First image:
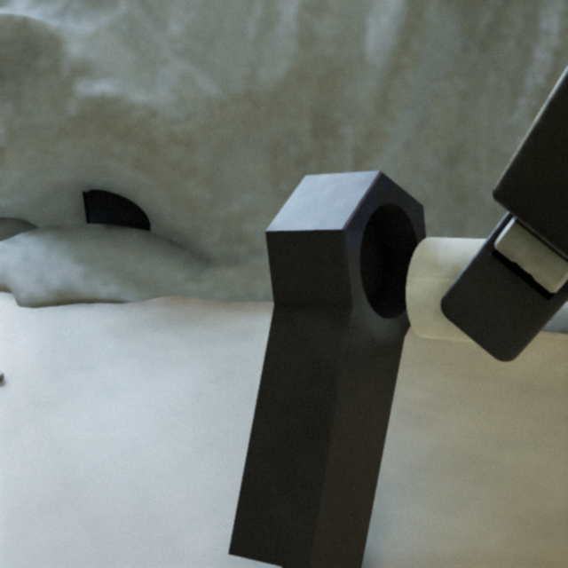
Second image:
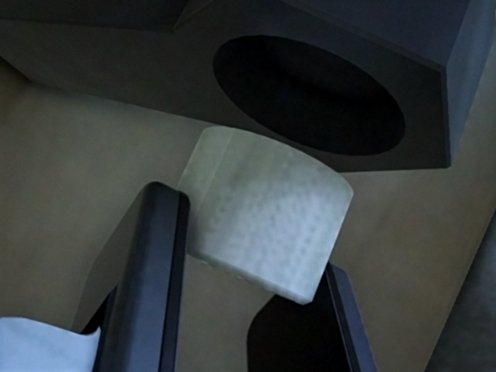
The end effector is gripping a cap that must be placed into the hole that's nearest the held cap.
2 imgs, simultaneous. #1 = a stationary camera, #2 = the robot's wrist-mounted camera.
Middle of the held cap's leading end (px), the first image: [427, 287]
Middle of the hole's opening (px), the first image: [390, 261]
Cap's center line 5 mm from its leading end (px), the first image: [445, 288]
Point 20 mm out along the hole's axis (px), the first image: [461, 261]
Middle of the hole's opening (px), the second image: [304, 104]
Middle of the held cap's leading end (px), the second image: [276, 166]
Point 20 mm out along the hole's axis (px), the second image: [249, 226]
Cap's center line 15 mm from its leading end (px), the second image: [239, 252]
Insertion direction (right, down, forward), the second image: [0.40, -0.88, 0.26]
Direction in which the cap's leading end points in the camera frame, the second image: [0.39, -0.90, 0.19]
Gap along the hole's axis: 7 mm
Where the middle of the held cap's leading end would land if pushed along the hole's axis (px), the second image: [293, 126]
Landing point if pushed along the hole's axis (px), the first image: [402, 287]

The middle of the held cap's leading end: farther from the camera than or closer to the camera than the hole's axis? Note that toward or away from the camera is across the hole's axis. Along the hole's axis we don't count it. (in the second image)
Farther

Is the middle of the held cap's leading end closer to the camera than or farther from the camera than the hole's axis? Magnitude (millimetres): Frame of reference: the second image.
Farther, 9 mm

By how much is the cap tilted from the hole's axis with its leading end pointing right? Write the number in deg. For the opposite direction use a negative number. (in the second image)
-1

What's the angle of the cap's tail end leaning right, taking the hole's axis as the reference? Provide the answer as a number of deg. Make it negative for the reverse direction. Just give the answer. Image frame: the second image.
1

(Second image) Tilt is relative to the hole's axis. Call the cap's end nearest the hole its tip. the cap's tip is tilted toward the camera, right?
yes

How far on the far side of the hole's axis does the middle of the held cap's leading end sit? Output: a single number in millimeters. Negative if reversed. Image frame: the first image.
6

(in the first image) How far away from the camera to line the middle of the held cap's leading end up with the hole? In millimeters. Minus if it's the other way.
-6
